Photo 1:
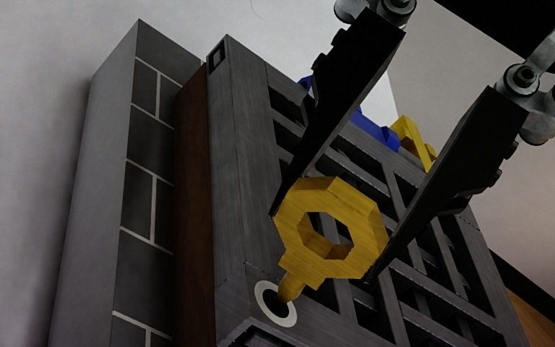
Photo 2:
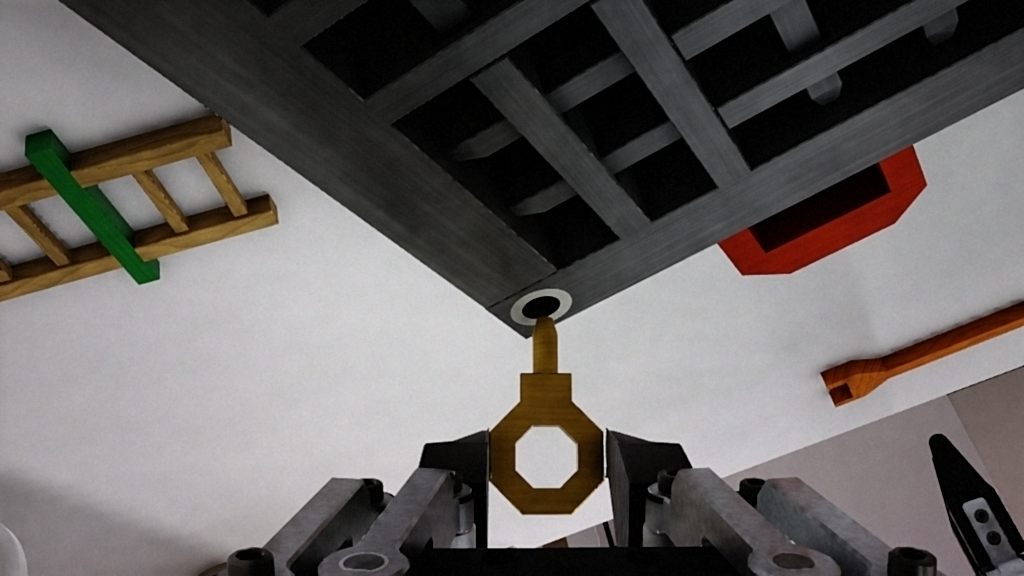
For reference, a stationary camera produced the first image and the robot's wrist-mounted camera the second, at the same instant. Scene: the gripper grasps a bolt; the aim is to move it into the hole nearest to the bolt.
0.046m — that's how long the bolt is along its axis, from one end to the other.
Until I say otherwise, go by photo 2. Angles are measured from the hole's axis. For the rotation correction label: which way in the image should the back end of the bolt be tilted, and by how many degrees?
Right, 15°
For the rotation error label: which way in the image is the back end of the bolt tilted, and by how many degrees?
Left, 15°
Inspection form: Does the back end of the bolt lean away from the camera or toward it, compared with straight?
The back end leans 19° away from the camera.
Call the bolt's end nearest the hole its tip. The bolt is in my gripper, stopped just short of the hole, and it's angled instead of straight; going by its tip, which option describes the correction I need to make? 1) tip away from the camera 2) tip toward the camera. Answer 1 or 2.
1
